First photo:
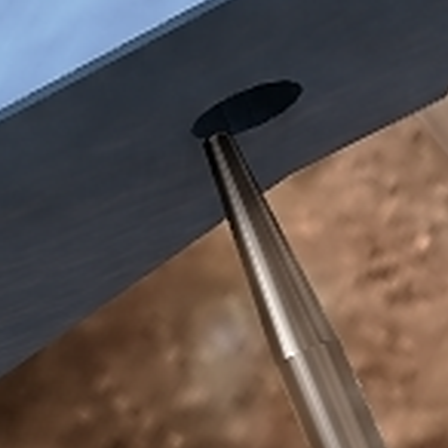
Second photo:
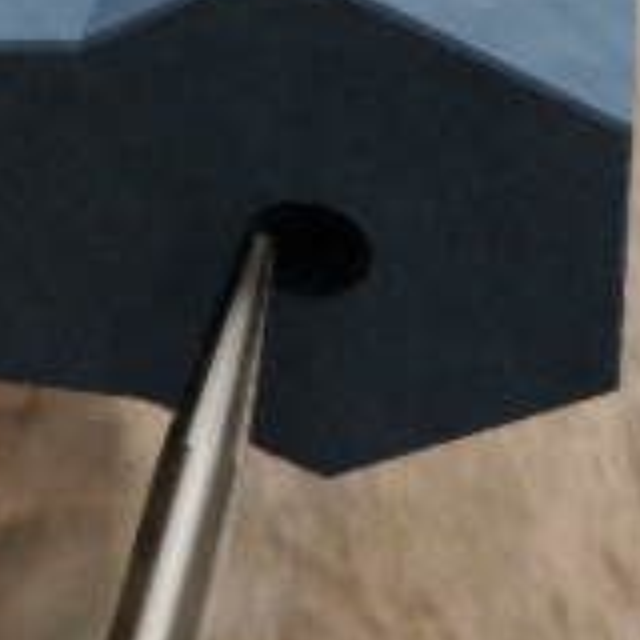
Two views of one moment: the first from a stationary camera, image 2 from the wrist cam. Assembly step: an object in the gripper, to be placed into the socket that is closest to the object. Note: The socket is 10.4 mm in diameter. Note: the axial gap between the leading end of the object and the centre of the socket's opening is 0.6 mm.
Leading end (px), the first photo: (215, 136)
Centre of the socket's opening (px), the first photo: (247, 110)
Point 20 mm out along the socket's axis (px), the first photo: (335, 320)
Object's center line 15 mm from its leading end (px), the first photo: (282, 291)
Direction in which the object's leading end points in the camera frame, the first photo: [-0.38, -0.90, 0.20]
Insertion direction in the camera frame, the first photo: [-0.37, -0.90, 0.21]
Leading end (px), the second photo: (258, 242)
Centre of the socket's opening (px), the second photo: (305, 250)
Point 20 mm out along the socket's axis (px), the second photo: (257, 468)
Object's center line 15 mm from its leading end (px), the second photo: (217, 402)
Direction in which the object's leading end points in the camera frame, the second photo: [0.12, -0.60, 0.79]
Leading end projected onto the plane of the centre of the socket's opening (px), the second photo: (259, 236)
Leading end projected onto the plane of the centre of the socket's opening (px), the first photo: (213, 130)
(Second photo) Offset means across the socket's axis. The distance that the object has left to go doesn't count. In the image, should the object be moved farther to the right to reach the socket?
Yes
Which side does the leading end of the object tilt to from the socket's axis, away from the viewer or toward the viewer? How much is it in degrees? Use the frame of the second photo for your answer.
1° toward
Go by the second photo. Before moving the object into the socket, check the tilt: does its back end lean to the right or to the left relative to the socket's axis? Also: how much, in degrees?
0°
